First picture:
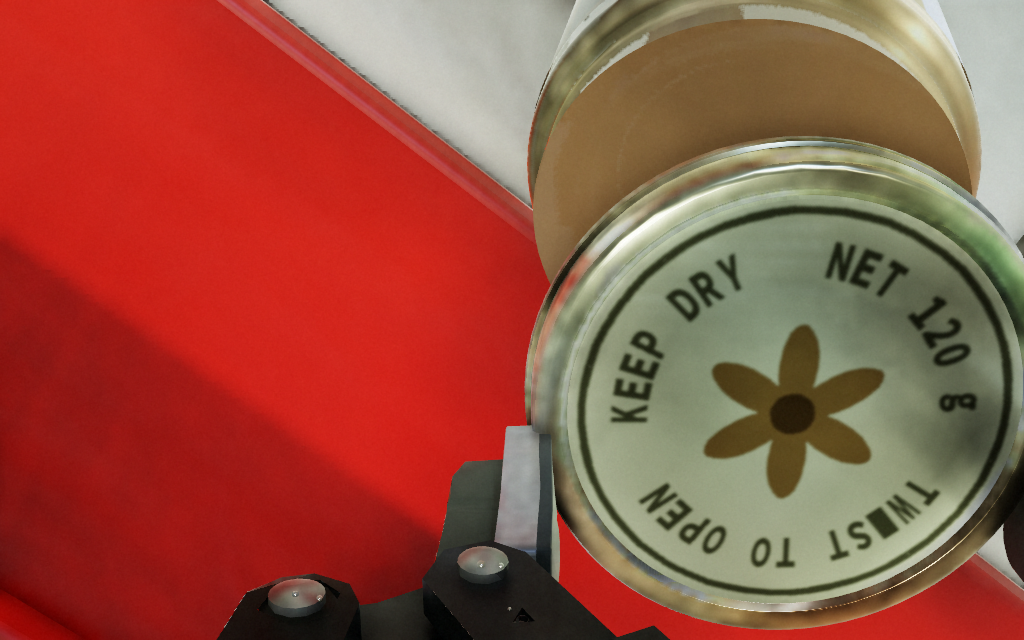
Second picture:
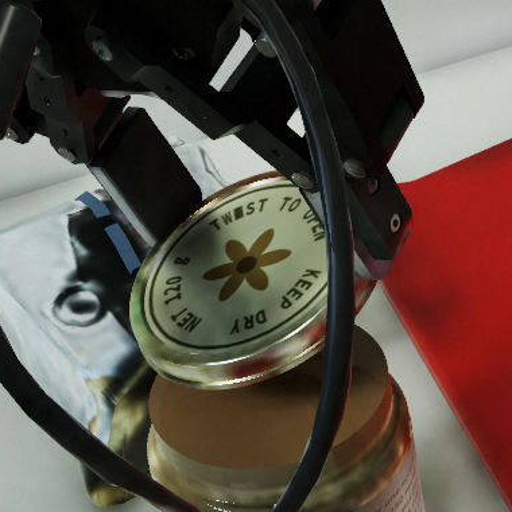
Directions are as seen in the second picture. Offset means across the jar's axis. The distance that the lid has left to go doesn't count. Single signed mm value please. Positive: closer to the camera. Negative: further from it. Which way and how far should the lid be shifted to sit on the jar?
13.7
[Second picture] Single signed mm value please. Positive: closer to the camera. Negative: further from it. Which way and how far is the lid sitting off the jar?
-13.7
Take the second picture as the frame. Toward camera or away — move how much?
13.7 mm toward the camera.
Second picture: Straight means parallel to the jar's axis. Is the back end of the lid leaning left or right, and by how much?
Left, 15.7°
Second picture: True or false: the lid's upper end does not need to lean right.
false
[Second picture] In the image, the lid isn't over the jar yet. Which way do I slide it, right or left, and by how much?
Left, 3.6 mm
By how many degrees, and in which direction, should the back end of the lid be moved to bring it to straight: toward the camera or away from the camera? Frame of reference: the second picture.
4.1°, away from the camera
